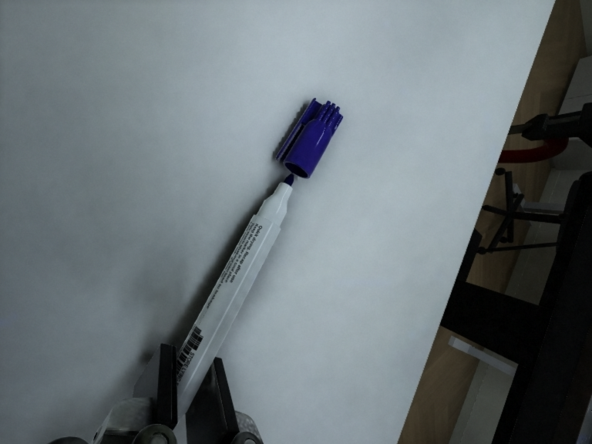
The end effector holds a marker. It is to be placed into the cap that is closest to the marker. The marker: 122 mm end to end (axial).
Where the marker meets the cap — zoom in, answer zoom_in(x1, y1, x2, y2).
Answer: zoom_in(230, 140, 330, 240)
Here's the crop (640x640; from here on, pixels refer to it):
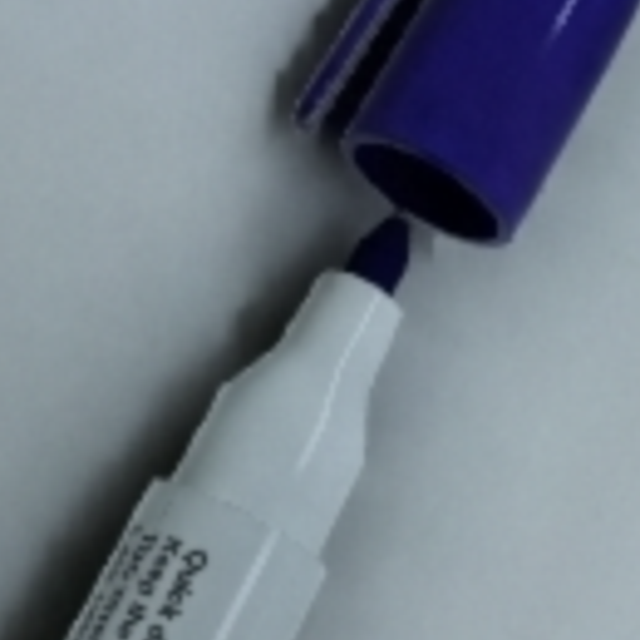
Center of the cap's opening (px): (426,193)
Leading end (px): (402,217)
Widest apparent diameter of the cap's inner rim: 167 px
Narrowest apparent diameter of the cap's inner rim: 54 px
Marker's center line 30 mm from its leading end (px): (230,545)
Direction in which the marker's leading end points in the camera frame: [0.44, -0.87, 0.22]
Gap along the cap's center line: 0.0020 m
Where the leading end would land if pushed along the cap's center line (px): (414,196)
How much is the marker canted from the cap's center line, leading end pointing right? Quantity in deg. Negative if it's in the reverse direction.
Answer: -2
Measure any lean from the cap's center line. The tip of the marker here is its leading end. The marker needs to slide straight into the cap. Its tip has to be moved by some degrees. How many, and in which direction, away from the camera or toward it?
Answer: 5 degrees, toward the camera.
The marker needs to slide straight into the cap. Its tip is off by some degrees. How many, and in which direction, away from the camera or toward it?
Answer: 5 degrees, away from the camera.
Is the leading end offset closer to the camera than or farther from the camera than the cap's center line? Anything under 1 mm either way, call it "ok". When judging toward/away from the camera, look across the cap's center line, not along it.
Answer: Farther
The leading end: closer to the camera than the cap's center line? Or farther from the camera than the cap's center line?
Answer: Farther
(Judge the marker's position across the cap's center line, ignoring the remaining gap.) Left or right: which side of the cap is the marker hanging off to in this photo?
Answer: left
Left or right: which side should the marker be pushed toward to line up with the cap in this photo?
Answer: right
